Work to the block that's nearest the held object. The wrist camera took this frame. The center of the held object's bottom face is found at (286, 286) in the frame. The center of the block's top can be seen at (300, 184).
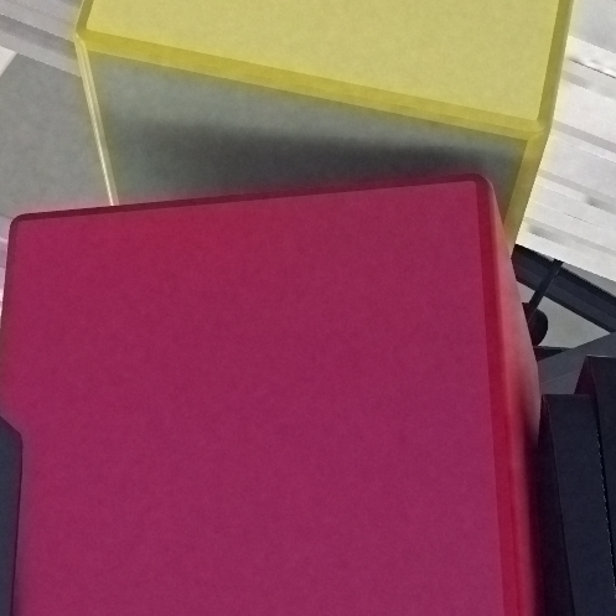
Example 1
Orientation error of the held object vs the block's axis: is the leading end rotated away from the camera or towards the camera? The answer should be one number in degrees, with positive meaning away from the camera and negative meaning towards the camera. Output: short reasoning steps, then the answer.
If it were straight, the held object would be seen about 71° from end-on
It's seen about 65° from end-on
Its back end leans 71 - 65 = 6° towards the camera, so its leading end points away from the camera
=> 6
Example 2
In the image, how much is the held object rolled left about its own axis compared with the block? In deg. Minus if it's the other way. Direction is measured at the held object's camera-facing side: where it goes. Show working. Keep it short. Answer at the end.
Across its leading end, its midline runs from (72, 302) to (516, 269)
Matched to the block, that would run from (62, 282) to (516, 291)
So it's rolled about 13° left
=> 13
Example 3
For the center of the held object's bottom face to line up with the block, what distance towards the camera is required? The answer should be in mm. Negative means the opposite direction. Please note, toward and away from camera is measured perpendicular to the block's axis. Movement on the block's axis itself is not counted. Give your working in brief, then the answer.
Leading end at (286, 286), block at (300, 184)
Gap along the axis ≈ 5.5 mm
Pushed straight on, it lands at (304, 212)
Its miss has a component of 26.9 px away from the camera
Scale that way ≈ 5.53 px/mm
Offset = 26.9 / 5.53 = 4.9 mm
=> 4.9
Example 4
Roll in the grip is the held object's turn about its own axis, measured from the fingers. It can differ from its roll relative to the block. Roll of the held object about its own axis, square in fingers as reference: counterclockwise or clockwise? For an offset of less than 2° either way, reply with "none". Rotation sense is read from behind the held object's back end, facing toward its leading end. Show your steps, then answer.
Across its leading end, its midline runs from (72, 302) to (516, 269)
Square in the fingers, that would run from (62, 283) to (516, 290)
So it's rolled about 12° counterclockwise
=> Counterclockwise
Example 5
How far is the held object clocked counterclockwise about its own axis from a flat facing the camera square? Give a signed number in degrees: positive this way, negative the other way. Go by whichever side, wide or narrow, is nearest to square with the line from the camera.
12
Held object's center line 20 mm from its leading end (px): (287, 582)
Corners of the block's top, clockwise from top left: (64, 38), (552, 137), (499, 307), (106, 220)
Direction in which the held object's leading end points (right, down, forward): [0.06, -0.83, 0.55]
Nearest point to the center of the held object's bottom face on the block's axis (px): (282, 260)
